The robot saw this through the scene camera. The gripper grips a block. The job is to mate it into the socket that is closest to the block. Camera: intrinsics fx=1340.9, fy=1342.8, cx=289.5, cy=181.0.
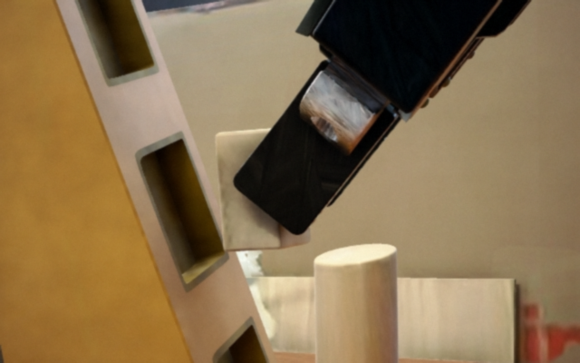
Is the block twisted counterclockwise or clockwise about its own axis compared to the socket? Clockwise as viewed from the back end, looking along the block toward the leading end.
clockwise

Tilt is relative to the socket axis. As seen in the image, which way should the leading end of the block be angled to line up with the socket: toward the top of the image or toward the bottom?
bottom

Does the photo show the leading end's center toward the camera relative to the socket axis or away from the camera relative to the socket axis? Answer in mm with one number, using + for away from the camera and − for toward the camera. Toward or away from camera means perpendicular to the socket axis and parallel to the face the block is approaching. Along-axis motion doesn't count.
0

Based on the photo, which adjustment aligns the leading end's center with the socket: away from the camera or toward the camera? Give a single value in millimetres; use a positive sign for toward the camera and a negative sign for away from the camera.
0

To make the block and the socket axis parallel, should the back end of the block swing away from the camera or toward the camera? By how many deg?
toward, 1°

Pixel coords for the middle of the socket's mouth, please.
(184, 208)

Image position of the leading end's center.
(236, 191)

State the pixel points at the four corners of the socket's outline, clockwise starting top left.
(137, 158), (182, 138), (225, 253), (185, 285)

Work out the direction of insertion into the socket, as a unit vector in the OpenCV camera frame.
[-0.91, 0.31, 0.29]

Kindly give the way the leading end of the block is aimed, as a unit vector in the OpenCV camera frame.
[-0.96, 0.08, 0.26]

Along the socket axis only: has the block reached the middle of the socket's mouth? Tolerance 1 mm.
no

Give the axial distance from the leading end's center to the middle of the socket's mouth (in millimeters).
15 mm

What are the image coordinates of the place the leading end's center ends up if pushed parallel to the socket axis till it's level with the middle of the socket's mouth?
(184, 209)

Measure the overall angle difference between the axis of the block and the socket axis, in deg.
13°
